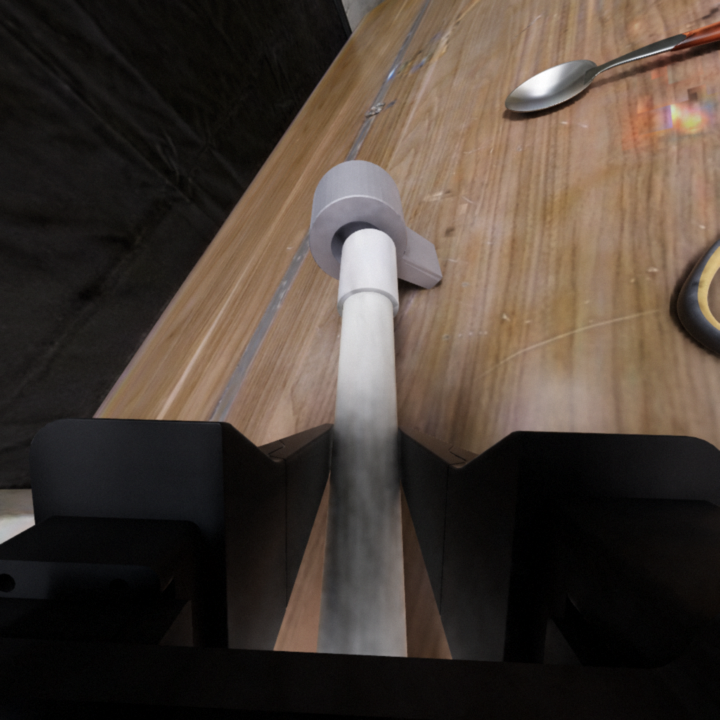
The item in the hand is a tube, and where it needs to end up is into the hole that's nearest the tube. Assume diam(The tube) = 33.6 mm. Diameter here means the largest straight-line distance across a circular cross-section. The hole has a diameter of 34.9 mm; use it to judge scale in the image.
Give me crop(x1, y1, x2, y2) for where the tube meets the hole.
crop(260, 210, 520, 470)
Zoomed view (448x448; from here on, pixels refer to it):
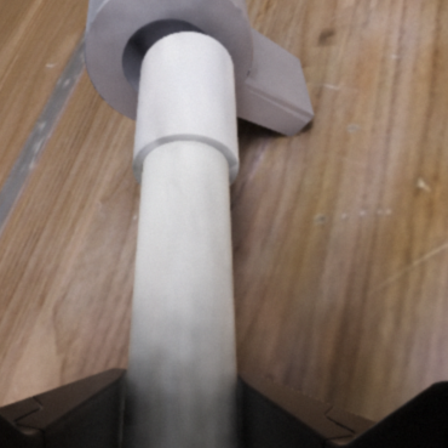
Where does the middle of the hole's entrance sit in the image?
[169, 65]
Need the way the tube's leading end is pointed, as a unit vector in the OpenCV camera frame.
[0.03, -0.89, 0.45]
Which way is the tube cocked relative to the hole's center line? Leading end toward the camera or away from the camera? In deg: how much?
toward, 1 degree
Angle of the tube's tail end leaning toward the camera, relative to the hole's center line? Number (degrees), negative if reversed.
-1
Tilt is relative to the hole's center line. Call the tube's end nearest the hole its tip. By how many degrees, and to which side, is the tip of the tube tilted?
3° to the right
